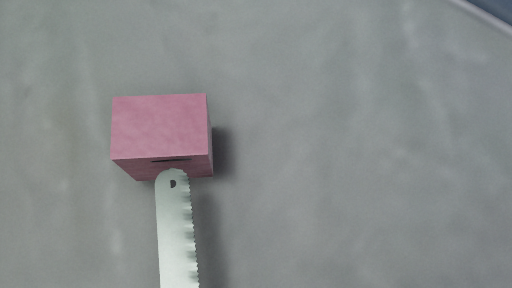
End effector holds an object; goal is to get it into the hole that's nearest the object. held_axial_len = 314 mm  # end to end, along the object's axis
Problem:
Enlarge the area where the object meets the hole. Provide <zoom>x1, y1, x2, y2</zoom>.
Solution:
<zoom>90, 128, 250, 288</zoom>
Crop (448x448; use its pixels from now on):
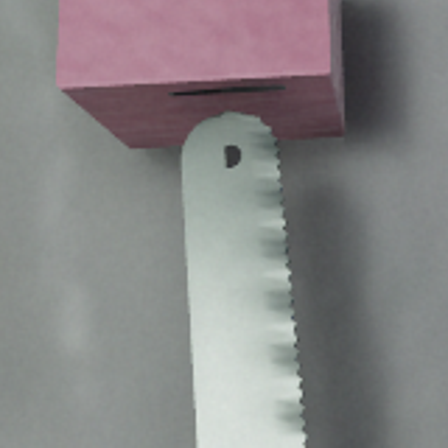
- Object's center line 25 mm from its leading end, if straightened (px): (228, 321)
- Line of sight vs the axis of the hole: 74 deg
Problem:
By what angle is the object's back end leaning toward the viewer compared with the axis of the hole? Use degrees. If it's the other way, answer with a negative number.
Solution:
8
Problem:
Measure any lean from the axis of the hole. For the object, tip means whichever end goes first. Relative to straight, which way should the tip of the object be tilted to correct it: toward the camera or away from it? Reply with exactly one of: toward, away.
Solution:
toward
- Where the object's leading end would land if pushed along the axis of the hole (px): (227, 90)
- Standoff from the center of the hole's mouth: 3 mm
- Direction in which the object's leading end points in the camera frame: [-0.16, -0.90, 0.41]
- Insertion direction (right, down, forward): [-0.07, -0.95, 0.30]
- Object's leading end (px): (227, 111)
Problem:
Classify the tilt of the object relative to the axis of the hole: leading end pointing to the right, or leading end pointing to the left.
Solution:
Left
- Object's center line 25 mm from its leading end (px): (243, 316)
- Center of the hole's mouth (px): (226, 90)
